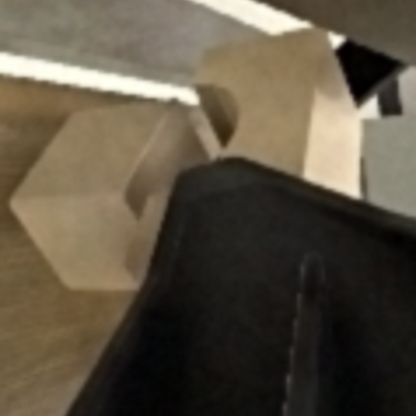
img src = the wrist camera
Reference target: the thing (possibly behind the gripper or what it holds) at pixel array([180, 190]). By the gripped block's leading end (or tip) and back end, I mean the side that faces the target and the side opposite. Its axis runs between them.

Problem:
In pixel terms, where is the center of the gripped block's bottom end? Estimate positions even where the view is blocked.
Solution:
(198, 189)
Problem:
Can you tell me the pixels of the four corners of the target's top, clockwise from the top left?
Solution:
(177, 91), (227, 187), (182, 298), (120, 195)
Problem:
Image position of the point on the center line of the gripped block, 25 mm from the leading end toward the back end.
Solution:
(316, 173)
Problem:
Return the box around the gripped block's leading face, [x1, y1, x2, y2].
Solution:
[122, 49, 247, 374]
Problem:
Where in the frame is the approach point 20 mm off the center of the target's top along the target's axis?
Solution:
(267, 184)
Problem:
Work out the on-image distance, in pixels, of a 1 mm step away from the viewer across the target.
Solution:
2.5
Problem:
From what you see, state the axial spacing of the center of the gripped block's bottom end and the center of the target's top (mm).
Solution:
4.5 mm
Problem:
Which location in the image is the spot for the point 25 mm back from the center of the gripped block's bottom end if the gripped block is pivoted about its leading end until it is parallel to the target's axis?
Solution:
(313, 182)
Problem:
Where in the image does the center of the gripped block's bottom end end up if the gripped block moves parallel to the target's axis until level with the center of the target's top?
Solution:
(180, 191)
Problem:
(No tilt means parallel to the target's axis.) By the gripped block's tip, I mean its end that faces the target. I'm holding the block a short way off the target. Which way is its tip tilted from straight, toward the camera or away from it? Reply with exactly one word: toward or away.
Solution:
toward
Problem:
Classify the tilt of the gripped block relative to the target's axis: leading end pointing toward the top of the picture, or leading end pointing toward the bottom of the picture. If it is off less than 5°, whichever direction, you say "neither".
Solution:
neither
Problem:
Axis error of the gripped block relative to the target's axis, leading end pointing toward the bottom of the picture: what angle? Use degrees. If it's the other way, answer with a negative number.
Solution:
3
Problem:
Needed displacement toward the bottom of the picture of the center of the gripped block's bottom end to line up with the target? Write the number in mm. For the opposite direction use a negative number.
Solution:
-0.1
